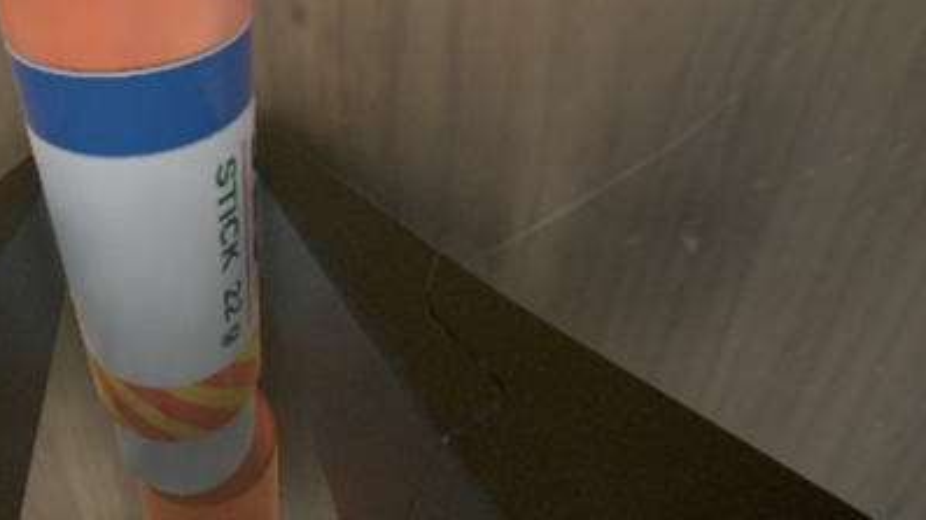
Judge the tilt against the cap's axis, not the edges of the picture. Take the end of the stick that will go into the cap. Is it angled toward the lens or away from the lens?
Away from the lens
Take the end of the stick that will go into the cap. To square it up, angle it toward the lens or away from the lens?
Toward the lens
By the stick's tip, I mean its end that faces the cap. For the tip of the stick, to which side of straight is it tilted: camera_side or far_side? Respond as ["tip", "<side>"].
["tip", "far_side"]
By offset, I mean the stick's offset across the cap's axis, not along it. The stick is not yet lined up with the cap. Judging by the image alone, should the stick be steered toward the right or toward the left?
Toward the right
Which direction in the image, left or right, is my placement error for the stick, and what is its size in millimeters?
Left, 2.9 mm
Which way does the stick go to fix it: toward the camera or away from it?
Away from the camera, 1.8 mm.
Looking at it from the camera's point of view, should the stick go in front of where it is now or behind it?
behind
